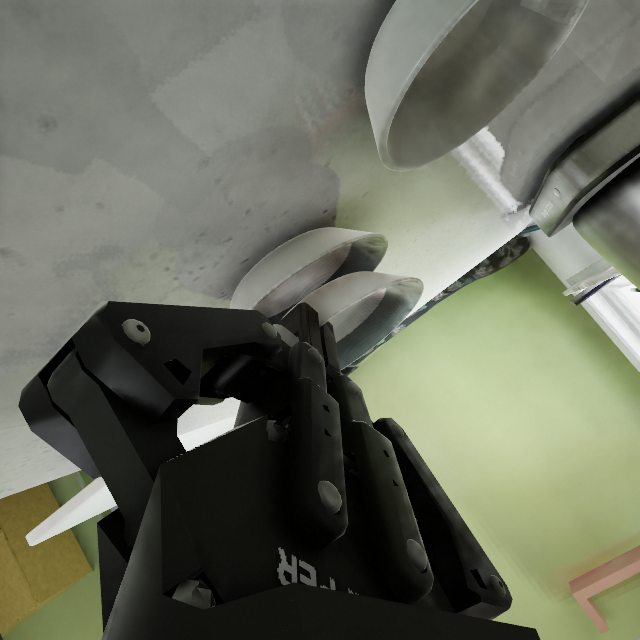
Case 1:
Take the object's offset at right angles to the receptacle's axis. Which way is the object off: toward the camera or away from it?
Away from the camera, 3.8 mm.

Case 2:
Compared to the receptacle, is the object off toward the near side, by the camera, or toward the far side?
Toward the far side, 3.8 mm.

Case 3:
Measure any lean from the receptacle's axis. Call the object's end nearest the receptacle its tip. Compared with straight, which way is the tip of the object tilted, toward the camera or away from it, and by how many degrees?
Away from the camera, 6°

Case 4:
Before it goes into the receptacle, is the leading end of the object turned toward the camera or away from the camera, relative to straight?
away

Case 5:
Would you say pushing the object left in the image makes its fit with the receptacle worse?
No

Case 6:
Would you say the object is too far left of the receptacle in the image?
No
